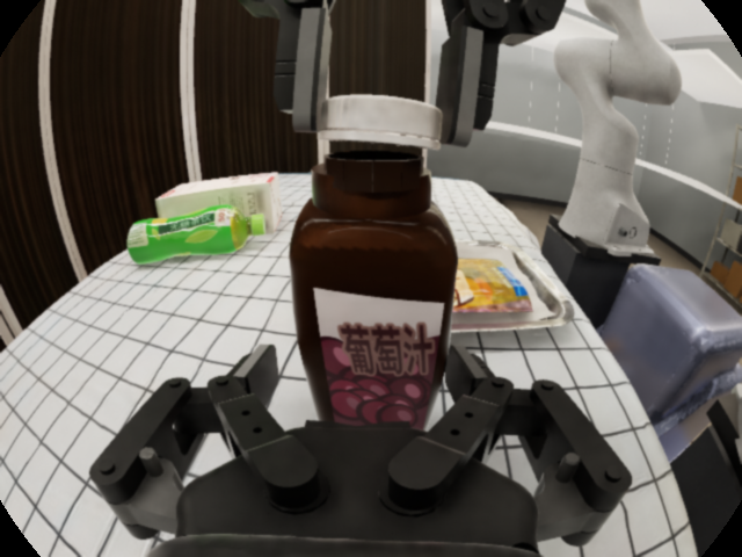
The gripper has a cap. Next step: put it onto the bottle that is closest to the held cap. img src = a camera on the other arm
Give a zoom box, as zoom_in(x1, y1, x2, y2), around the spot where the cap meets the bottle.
zoom_in(270, 70, 470, 270)
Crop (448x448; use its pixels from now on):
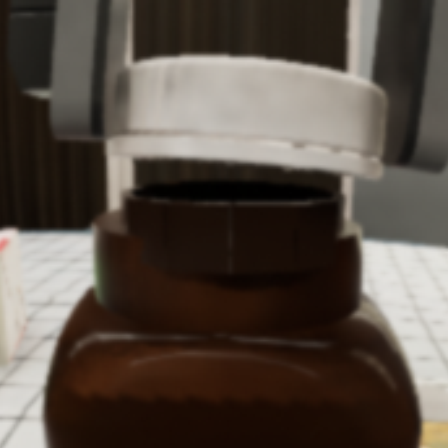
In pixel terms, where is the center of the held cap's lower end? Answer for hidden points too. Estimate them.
[245, 164]
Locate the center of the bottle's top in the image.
[232, 190]
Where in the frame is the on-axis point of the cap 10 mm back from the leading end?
[251, 97]
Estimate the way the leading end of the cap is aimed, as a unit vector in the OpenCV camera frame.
[-0.08, 0.90, 0.43]
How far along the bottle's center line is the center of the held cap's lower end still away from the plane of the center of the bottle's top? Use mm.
4 mm
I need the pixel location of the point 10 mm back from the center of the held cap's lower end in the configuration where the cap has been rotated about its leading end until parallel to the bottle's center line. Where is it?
[246, 96]
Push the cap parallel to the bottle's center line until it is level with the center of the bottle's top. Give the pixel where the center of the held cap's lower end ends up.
[244, 191]
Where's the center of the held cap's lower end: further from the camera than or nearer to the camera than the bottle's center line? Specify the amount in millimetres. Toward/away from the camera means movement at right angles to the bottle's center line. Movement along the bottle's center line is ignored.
Hard to tell from this view: probably between 6 mm nearer and 9 mm further. A closer look or another angle would help.
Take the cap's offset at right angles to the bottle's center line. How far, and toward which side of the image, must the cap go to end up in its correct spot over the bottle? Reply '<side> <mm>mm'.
left 2mm
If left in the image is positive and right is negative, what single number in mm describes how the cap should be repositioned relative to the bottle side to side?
+2 mm
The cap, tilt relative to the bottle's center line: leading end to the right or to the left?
left
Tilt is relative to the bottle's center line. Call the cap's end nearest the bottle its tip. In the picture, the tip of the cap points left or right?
left
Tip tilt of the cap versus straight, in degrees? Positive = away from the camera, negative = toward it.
-5°
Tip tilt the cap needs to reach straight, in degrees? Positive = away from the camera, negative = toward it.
+5°
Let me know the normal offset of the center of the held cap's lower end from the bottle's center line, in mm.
2 mm
